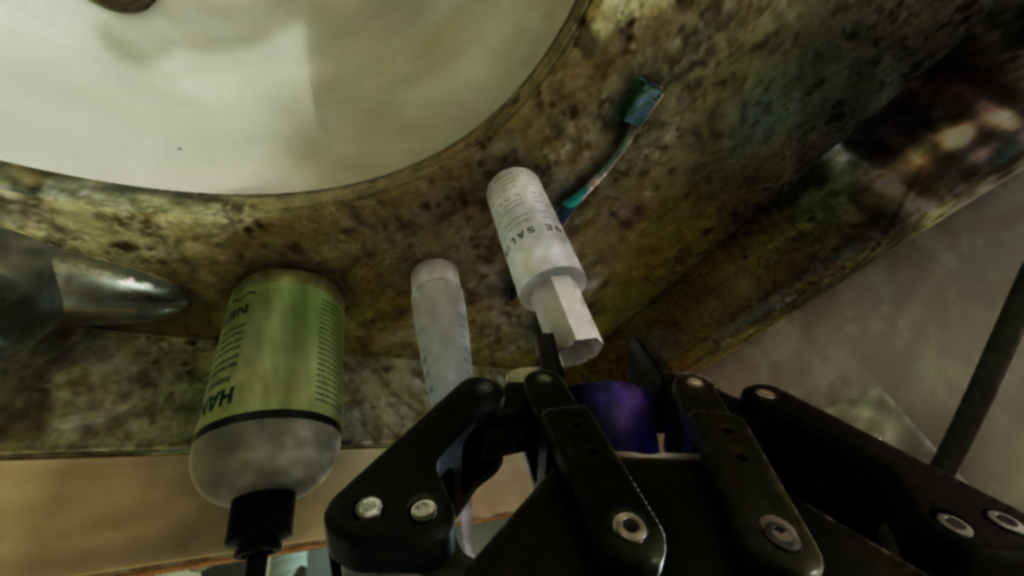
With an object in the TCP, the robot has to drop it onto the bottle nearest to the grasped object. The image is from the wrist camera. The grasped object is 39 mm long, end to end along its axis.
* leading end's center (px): [600, 399]
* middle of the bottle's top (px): [578, 353]
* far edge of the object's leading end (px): [606, 415]
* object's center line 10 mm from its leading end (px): [603, 426]
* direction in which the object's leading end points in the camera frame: [0.03, -0.80, 0.60]
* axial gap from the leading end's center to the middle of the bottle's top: 27 mm
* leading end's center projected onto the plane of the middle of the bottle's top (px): [576, 339]
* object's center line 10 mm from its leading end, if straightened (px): [611, 425]
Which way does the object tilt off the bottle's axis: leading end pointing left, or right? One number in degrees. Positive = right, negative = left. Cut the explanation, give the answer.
16
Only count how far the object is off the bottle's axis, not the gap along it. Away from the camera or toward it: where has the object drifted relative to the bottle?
Toward it
